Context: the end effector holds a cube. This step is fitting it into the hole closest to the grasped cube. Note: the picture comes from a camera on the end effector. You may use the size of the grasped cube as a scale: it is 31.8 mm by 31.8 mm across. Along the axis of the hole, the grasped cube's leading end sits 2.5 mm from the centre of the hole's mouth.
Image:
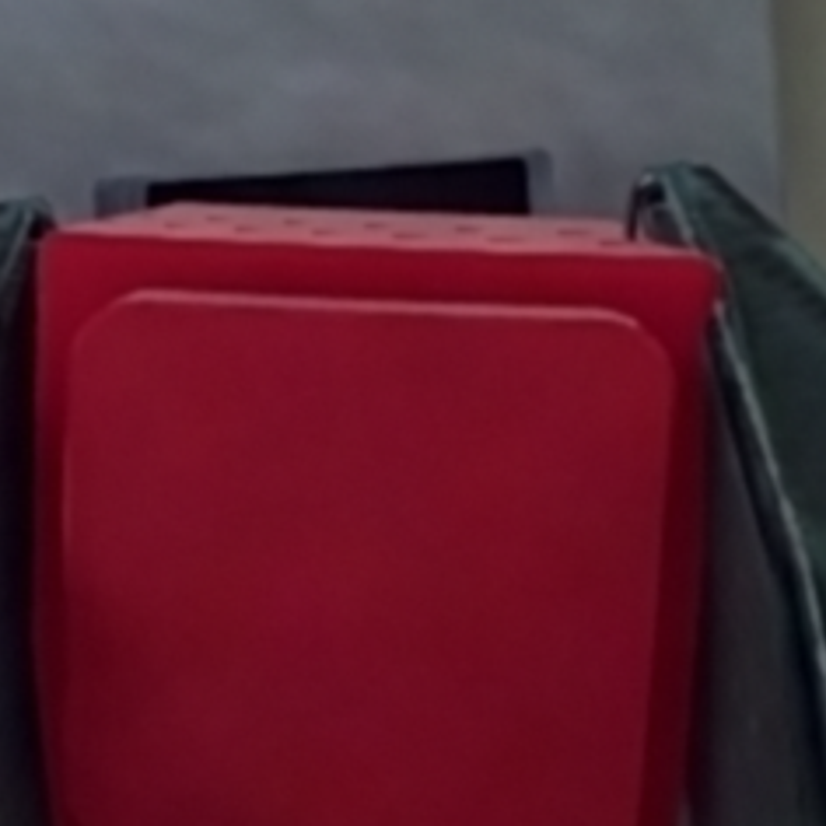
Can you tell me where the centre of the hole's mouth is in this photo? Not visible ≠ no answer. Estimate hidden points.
[335, 394]
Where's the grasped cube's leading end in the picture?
[385, 436]
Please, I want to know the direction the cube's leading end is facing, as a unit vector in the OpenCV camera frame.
[0.06, 0.07, 1.00]
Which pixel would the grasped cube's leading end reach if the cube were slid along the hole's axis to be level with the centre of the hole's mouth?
[385, 430]
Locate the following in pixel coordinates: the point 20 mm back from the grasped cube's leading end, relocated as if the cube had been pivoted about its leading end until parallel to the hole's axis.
[380, 487]
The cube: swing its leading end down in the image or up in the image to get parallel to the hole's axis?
Down
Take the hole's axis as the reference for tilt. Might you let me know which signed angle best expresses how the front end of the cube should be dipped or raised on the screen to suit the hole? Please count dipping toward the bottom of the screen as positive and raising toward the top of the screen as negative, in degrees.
+2°
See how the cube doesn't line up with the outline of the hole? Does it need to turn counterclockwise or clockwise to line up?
counterclockwise
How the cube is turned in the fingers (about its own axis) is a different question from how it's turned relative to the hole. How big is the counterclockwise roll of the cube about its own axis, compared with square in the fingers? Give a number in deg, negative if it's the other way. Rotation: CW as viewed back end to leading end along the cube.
-5
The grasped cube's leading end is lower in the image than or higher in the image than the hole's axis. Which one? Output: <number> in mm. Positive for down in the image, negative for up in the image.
+3
